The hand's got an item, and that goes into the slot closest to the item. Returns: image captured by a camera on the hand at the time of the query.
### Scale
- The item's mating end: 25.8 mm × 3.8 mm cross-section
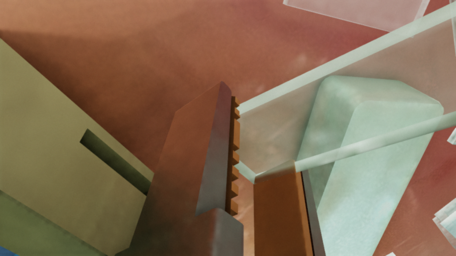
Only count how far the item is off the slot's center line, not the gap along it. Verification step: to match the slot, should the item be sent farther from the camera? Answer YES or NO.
NO
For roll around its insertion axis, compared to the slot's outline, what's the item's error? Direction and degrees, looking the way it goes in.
Counterclockwise 2°
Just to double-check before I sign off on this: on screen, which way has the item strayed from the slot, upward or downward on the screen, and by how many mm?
Downward, 7.3 mm
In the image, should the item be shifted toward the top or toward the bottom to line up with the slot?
Toward the top
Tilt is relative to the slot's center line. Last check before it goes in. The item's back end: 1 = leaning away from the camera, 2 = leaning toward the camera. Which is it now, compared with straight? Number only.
2
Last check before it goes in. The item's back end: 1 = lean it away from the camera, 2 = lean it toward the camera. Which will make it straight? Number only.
1
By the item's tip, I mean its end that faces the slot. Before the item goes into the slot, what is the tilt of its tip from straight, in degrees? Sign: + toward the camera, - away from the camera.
-10°
